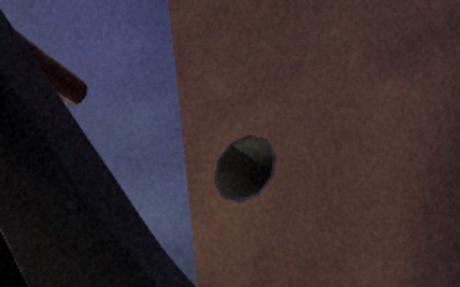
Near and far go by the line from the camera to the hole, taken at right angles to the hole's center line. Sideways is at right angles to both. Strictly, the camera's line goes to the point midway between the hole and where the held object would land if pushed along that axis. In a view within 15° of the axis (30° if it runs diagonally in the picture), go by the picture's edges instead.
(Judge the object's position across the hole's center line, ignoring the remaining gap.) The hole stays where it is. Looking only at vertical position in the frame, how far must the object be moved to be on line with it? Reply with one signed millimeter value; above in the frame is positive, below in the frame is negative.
+3.7 mm
